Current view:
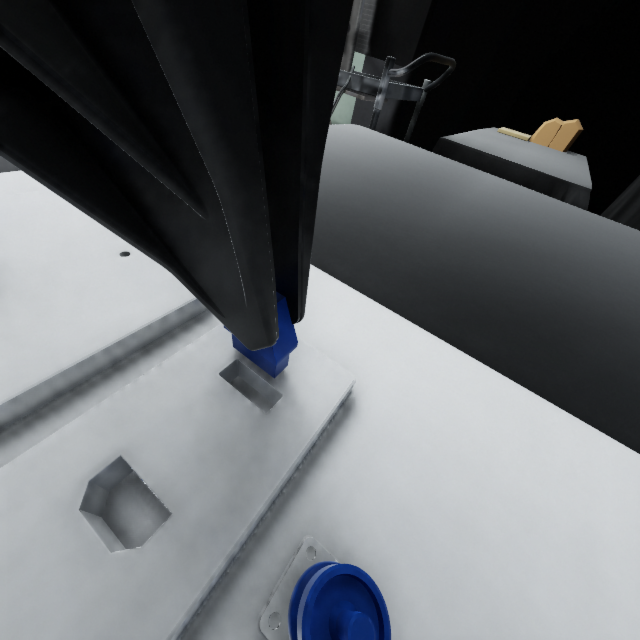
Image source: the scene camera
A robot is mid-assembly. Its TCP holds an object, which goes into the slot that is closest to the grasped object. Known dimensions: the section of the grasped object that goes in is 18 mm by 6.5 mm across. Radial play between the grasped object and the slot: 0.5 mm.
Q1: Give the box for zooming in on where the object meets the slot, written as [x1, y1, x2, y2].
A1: [140, 290, 310, 460]
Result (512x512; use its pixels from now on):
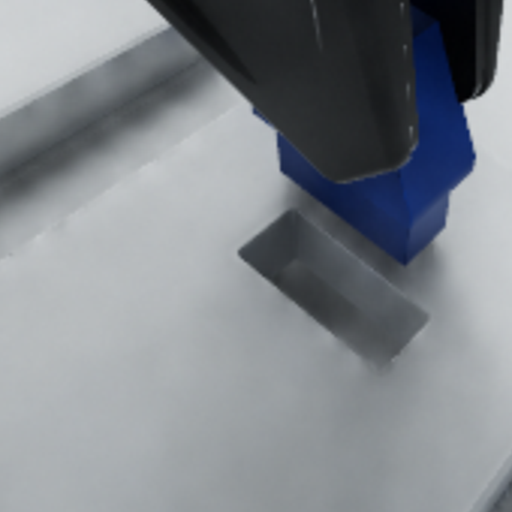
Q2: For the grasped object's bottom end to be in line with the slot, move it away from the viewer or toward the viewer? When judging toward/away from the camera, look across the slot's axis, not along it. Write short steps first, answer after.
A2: Lower end at [362, 198], slot at [333, 284]
Gap along the axis ≈ 1.6 mm
Pushed straight in, it lands at [361, 206]
Its miss has a component of 76.8 px away from the viewer
Scale that way ≈ 8.27 px/mm
Offset = 76.8 / 8.27 = 9.3 mm
Final answer: Toward
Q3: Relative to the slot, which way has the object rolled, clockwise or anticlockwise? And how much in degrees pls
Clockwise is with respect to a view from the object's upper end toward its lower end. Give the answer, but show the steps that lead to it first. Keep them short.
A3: Across its lower end, its midline runs from [302, 153] to [426, 246]
Matched to the slot, that would run from [301, 154] to [426, 246]
So it's rolled about 0°
Final answer: 0 deg
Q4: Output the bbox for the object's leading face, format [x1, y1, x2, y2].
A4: [279, 137, 446, 266]
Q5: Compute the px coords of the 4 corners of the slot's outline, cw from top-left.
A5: [234, 252], [292, 206], [432, 316], [380, 373]
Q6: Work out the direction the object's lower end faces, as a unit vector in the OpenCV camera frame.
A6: [-0.17, 0.69, 0.71]
